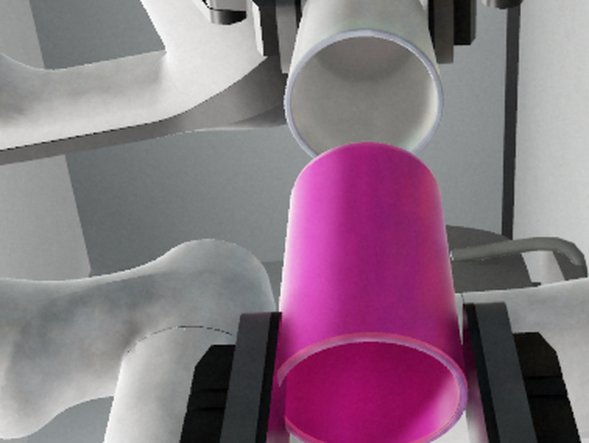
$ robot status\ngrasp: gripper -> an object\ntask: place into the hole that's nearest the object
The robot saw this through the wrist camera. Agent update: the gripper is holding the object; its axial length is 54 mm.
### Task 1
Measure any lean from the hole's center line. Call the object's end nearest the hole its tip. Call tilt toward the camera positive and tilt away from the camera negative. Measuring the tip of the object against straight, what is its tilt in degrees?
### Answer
+11°
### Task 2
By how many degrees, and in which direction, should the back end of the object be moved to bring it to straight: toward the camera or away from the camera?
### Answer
11°, toward the camera
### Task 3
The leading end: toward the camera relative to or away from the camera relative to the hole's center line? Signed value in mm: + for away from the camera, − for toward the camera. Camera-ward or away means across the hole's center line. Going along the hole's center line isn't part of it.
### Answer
3.7
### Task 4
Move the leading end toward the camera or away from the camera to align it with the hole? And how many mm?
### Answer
Toward, 3.7 mm
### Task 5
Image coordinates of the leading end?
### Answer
(365,189)
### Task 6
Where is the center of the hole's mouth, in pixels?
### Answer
(364,105)
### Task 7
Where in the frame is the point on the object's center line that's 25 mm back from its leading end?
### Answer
(368,280)
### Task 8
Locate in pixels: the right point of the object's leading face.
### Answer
(433,186)
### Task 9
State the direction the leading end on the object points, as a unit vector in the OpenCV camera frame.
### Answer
[0.00, -0.68, 0.73]
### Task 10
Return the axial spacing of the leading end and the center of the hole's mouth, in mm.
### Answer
31.4 mm
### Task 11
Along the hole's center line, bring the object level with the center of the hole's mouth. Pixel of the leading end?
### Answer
(362,120)
